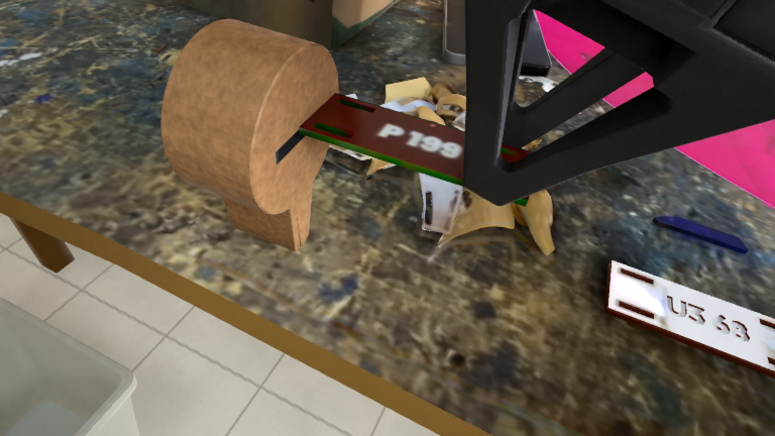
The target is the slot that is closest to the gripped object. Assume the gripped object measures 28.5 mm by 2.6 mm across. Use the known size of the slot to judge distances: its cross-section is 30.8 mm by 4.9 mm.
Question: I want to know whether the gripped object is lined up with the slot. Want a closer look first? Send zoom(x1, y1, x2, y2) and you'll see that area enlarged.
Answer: zoom(260, 0, 560, 300)
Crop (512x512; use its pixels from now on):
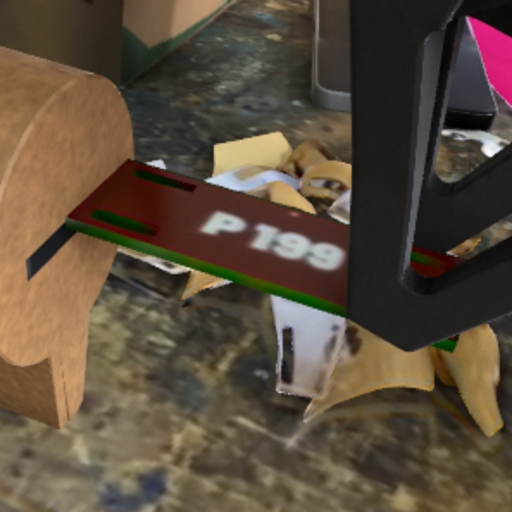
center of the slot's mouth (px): (70, 228)
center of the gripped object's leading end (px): (98, 191)
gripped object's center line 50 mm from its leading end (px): (319, 259)

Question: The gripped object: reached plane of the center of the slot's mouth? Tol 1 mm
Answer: yes
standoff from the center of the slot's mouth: 0.01 cm
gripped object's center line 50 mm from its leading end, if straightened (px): (319, 262)
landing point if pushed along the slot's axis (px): (98, 191)

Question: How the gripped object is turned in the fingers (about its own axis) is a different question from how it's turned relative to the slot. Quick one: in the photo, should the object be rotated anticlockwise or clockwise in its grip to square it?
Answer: It should be rotated anticlockwise in its grip.

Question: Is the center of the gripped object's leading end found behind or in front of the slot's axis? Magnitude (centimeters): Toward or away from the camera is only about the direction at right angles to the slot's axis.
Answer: behind, 0.86 cm

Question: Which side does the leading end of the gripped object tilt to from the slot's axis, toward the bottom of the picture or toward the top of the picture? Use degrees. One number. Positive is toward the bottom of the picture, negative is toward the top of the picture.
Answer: 1

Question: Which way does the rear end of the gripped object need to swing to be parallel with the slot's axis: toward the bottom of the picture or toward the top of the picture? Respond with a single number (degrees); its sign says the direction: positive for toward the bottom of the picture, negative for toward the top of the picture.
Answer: 1
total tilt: 1°
